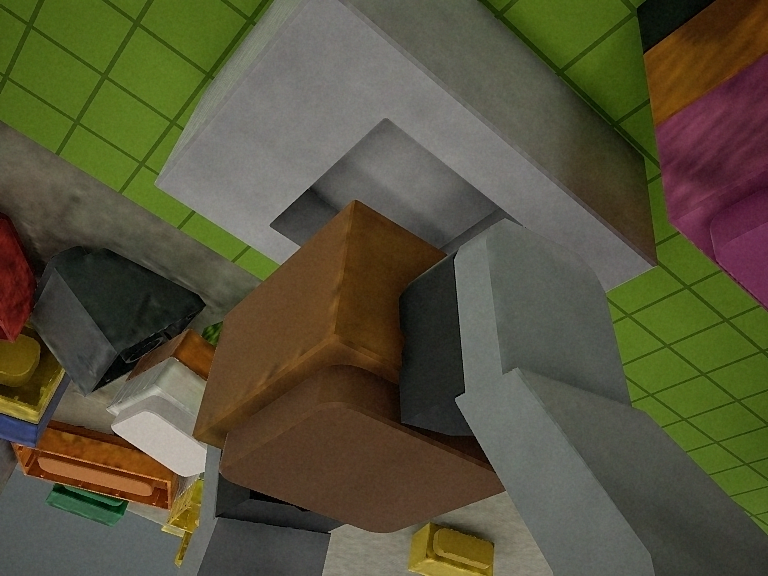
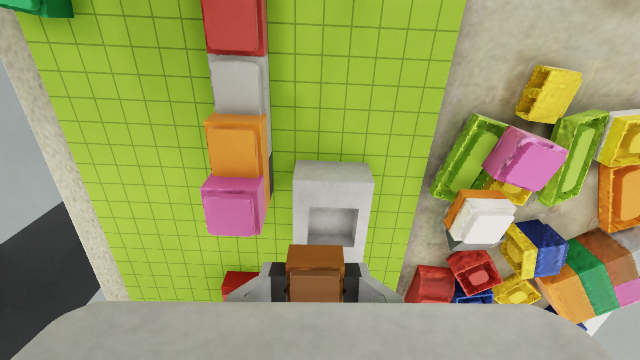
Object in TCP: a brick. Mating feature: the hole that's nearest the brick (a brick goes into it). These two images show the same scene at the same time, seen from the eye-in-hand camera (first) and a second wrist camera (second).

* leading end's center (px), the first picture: (380, 315)
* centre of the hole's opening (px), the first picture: (397, 230)
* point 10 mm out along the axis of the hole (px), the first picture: (389, 272)
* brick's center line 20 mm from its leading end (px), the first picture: (365, 449)
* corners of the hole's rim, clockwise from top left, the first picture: (268, 225), (385, 116), (536, 235), (407, 316)
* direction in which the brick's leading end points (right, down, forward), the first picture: [0.09, -0.78, 0.62]
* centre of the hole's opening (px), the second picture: (331, 227)
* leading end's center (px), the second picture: (315, 265)
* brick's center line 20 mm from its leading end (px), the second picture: (314, 290)
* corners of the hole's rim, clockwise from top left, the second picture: (308, 206), (359, 208), (353, 247), (306, 245)
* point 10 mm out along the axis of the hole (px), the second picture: (332, 237)
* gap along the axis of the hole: 29.0 mm
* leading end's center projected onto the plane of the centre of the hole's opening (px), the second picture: (316, 234)
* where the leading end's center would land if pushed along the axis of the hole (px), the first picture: (408, 177)

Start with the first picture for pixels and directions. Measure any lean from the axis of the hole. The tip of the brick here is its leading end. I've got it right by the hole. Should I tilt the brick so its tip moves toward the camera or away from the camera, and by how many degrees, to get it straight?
Tip away from the camera, 2°

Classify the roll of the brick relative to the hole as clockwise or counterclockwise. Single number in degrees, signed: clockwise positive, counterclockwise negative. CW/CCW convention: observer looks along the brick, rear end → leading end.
-1

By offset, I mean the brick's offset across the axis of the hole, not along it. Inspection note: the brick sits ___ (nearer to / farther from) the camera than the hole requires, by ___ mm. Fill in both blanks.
Nearer to, 12.3 mm

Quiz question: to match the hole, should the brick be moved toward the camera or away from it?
Away from it

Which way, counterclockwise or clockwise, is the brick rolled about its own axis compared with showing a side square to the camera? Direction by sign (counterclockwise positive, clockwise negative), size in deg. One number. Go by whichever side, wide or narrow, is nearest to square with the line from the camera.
-34
